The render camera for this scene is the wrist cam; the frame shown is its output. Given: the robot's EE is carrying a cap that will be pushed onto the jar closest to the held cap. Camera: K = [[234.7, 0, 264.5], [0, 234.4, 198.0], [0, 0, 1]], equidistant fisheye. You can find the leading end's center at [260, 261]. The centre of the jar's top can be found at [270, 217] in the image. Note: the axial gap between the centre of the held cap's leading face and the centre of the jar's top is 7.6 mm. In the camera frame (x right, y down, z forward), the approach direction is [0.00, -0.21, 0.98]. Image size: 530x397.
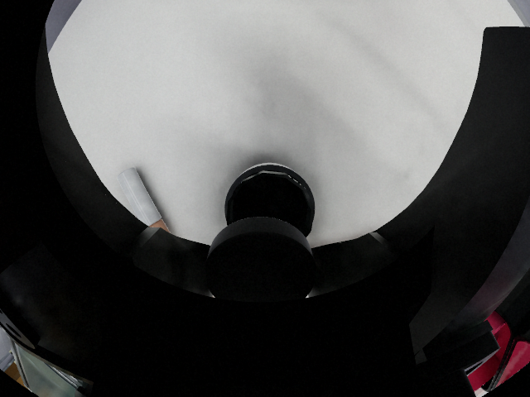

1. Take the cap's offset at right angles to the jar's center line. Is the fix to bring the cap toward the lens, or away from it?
Toward the lens, 19.1 mm.
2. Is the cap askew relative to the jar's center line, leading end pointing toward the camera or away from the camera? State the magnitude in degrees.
11° toward
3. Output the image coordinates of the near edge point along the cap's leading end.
[260, 216]
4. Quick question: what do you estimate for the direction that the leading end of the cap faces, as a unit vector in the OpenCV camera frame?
[-0.02, -0.40, 0.92]
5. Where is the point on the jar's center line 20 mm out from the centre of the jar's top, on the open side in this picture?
[271, 232]
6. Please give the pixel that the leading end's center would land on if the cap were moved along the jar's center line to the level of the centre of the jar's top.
[260, 254]
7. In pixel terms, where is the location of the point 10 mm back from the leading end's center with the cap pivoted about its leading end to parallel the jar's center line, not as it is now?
[259, 272]
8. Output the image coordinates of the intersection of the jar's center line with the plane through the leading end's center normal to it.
[270, 222]
